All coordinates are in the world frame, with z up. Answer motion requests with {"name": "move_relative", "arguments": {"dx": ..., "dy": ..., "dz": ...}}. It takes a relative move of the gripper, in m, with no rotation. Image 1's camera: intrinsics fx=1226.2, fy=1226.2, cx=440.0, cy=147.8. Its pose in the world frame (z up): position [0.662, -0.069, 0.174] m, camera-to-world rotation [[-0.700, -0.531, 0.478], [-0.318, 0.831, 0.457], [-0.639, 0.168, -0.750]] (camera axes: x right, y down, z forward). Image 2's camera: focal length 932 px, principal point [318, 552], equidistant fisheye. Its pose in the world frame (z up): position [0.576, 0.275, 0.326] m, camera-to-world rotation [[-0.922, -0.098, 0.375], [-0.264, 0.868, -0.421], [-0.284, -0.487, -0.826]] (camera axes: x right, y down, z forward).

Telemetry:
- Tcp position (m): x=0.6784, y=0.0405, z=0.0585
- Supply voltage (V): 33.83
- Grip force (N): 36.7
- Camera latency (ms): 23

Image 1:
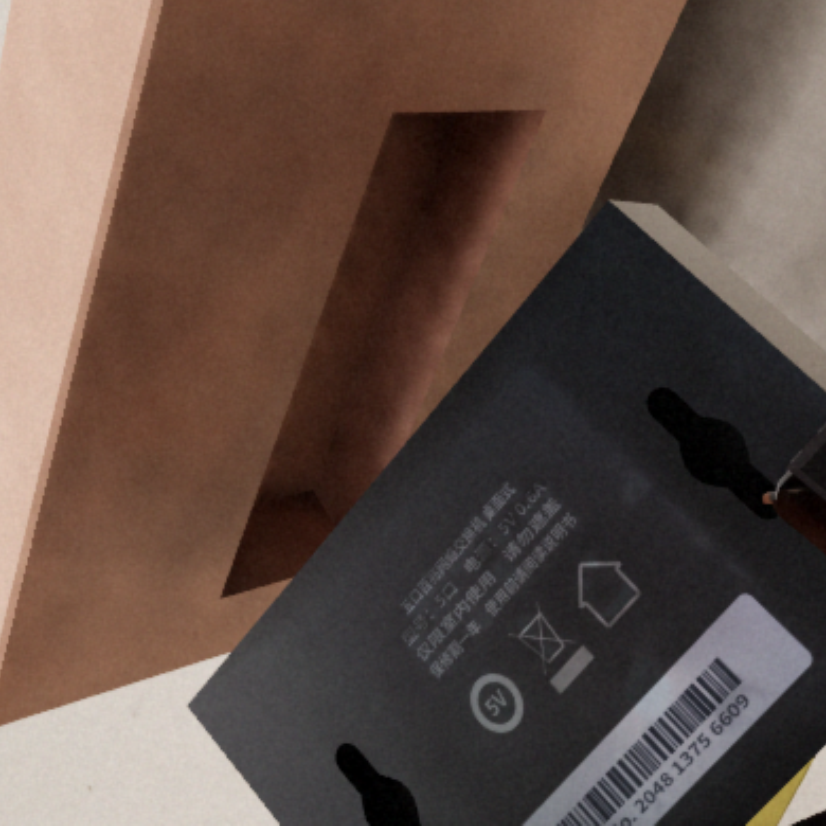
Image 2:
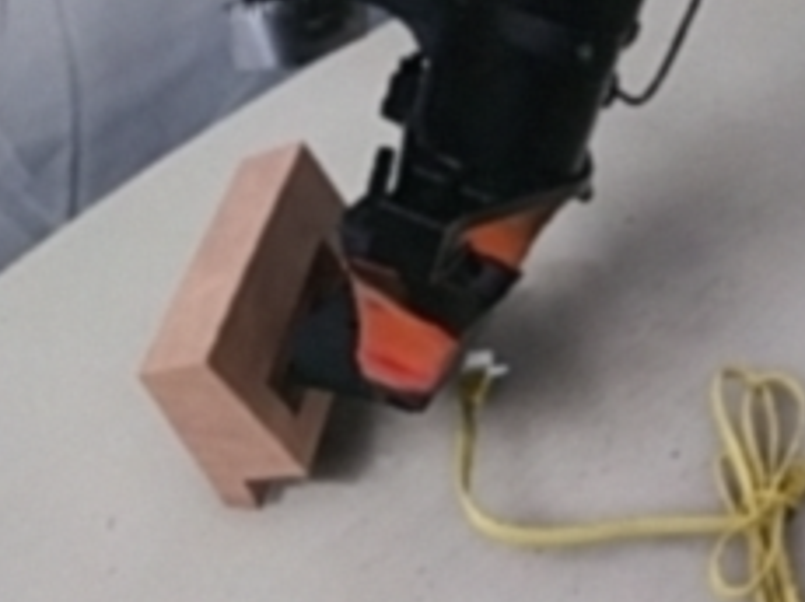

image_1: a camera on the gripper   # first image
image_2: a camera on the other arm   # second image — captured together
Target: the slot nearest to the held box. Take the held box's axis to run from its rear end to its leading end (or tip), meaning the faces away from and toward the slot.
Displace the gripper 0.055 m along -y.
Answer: {"name": "move_relative", "arguments": {"dx": 0.0000, "dy": -0.0550, "dz": 0.0000}}

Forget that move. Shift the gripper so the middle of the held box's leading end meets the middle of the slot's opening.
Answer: {"name": "move_relative", "arguments": {"dx": 0.0150, "dy": 0.0012, "dz": -0.0056}}
